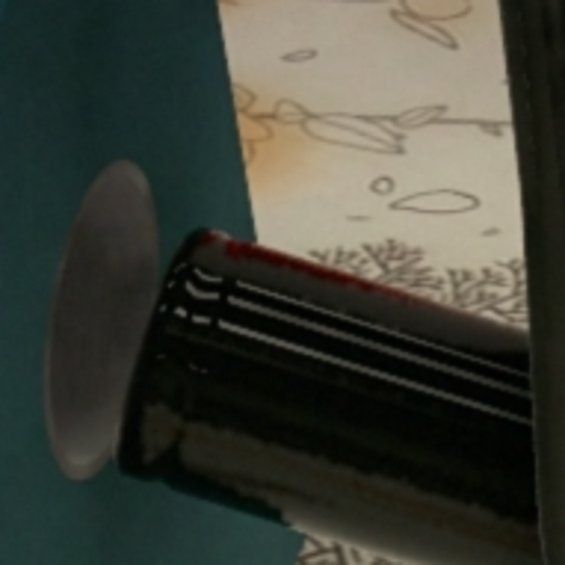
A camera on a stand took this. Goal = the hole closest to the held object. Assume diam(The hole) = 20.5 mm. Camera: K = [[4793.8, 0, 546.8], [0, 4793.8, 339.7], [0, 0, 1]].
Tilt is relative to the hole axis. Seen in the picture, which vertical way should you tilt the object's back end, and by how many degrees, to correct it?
Up, 9°

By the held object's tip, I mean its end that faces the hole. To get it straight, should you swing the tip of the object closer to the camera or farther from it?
farther

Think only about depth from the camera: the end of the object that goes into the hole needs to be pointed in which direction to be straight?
Away from the camera

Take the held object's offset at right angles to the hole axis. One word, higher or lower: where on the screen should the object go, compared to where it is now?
higher

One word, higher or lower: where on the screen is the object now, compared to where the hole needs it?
lower

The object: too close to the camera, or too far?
Too far

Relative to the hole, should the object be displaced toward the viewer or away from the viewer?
Toward the viewer

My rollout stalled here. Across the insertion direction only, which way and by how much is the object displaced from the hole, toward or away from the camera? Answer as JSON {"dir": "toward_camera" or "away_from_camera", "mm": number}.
{"dir": "away_from_camera", "mm": 1.5}
